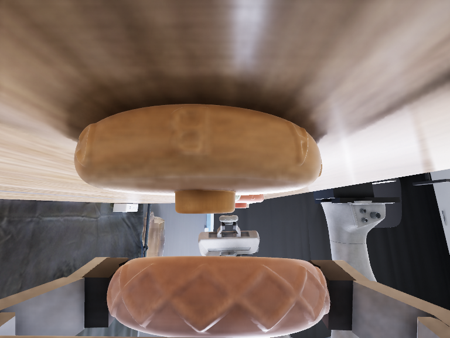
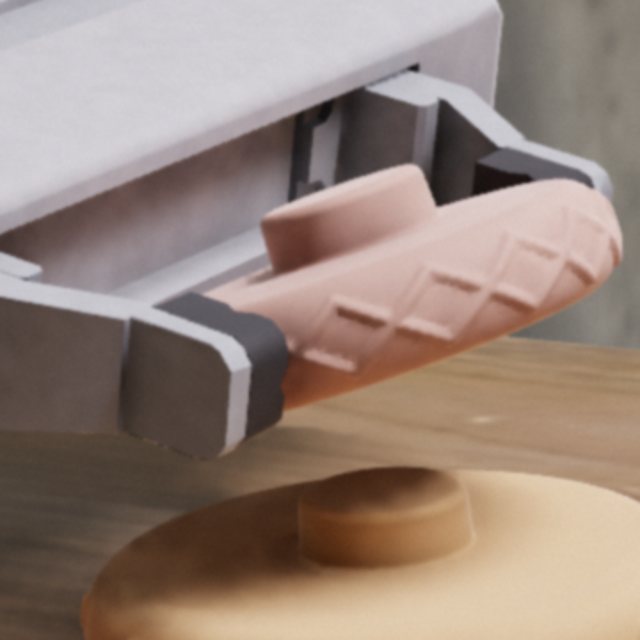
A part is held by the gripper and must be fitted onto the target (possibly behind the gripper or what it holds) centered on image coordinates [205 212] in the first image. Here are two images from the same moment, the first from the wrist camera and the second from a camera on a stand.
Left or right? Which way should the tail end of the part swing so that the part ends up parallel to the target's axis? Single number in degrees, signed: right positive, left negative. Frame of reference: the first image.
2
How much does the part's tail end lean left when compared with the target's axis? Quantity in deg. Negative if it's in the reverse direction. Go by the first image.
2
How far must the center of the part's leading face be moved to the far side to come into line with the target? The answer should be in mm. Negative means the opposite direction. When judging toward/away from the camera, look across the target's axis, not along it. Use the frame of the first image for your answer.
1
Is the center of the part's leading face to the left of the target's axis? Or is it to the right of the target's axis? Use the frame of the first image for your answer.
right
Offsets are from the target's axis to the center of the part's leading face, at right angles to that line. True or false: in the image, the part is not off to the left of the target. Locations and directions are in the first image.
True
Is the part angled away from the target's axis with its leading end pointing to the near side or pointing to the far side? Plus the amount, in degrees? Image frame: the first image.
far side, 17°
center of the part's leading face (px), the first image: (220, 260)
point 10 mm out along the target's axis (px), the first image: (205, 236)
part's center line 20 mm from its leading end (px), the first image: (219, 322)
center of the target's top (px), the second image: (382, 488)
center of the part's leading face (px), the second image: (394, 353)
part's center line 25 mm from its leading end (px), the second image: (340, 198)
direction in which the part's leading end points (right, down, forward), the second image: [0.33, 0.94, 0.11]
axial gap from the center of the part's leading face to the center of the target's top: 19 mm
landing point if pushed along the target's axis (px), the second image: (404, 476)
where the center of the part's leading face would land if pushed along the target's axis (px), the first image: (220, 212)
